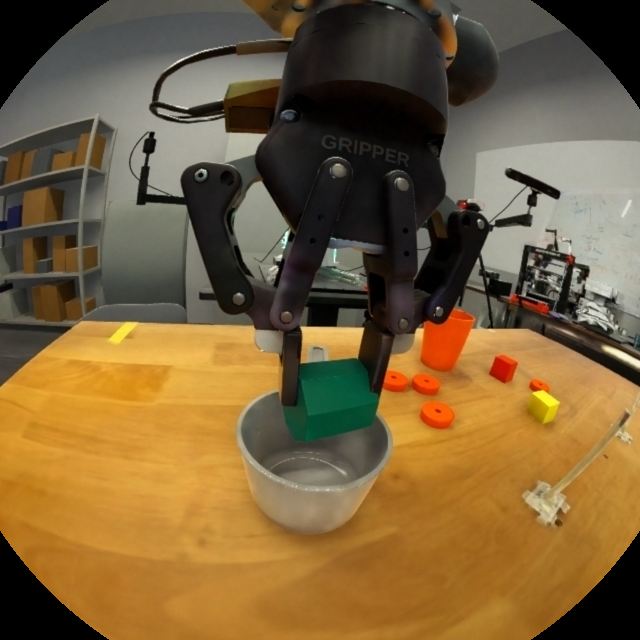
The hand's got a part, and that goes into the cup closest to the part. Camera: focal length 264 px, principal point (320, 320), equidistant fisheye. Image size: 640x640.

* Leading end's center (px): (322, 426)
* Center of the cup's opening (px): (315, 427)
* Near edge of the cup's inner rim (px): (305, 484)
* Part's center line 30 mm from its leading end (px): (329, 380)
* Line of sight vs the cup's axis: 49 degrees
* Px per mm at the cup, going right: 1.8
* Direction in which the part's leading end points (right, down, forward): [-0.12, 0.95, 0.31]
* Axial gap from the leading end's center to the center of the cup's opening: 1.2 mm
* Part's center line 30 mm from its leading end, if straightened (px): (329, 380)
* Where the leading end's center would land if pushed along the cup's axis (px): (321, 427)
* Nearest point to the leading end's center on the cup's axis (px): (316, 425)
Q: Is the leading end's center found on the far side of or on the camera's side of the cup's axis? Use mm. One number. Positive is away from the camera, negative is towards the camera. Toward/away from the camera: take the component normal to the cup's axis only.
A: +0.6
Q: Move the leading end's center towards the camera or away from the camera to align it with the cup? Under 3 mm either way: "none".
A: none
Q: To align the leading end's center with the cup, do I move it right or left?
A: Left
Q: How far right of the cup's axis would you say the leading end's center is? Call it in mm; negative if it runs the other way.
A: +3.3
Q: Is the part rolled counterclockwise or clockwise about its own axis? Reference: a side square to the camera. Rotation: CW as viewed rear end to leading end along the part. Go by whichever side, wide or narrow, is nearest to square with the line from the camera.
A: Counterclockwise
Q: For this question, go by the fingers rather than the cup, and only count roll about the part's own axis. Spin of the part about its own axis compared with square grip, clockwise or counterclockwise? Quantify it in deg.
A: Counterclockwise, 13 degrees
